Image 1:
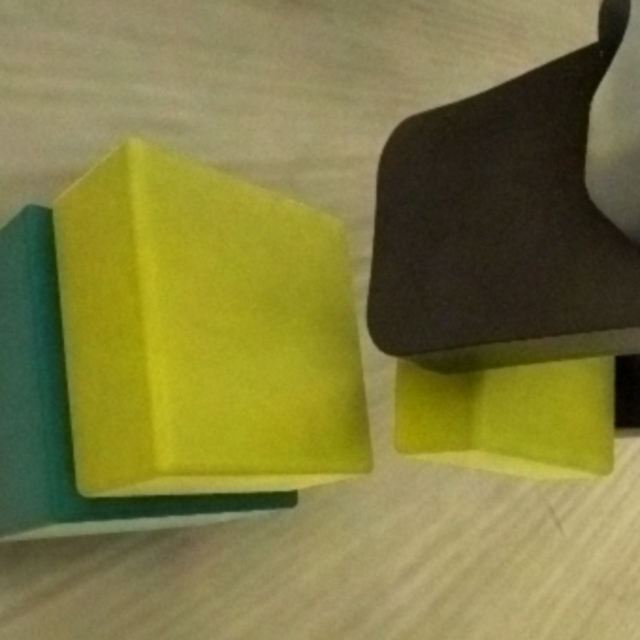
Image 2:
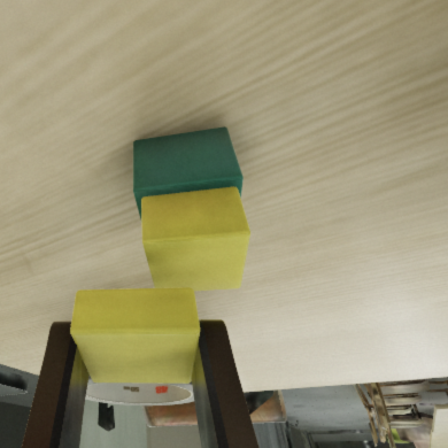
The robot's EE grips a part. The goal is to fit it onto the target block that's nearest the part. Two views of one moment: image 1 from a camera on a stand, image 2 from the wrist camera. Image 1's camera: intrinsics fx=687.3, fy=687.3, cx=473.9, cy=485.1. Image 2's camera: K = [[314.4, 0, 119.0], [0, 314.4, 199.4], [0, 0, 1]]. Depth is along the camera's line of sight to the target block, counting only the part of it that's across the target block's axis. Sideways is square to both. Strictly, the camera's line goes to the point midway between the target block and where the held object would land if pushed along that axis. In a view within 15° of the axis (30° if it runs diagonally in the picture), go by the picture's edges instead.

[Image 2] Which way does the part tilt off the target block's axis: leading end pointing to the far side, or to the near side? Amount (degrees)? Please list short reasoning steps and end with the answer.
If it were straight, the part would be seen about 70° from end-on
It's seen about 64° from end-on
Its rear end leans 70 - 64 = 6° to the near side, so its leading end points to the far side
Answer: far side, 6°
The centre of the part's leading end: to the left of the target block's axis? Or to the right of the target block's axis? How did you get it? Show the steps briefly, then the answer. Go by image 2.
Leading end at [137, 319], target block at [196, 268]
Gap along the axis ≈ 14.7 mm
Pushed straight on, it lands at [137, 270]
Its miss has a component of 59.3 px left
Scale that way ≈ 3.38 px/mm
Offset = 59.3 / 3.38 = 17.5 mm
Answer: left
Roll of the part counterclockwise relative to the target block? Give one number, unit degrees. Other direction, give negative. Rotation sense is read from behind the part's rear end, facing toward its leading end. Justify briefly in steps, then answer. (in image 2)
Across its leading end, its midline runs from [86, 319] to [190, 318]
Matched to the target block, that would run from [87, 322] to [190, 315]
So it's rolled about 6° clockwise
Answer: -6
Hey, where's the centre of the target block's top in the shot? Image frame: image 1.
[270, 325]
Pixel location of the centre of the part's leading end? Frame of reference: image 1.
[477, 330]
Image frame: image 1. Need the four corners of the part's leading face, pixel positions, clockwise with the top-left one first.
[398, 139], [542, 240], [538, 480], [387, 455]
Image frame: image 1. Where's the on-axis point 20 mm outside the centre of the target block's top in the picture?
[410, 264]
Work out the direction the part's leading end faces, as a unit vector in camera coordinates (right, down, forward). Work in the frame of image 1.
[-0.80, 0.03, 0.60]
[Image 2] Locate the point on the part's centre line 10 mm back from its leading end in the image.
[138, 357]
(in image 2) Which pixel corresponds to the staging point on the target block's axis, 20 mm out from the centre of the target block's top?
[207, 339]
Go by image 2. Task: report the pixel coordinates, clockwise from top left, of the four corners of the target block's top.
[141, 243], [252, 233], [241, 289], [155, 294]
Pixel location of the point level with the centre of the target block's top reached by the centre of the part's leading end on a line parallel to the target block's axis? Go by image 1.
[385, 362]
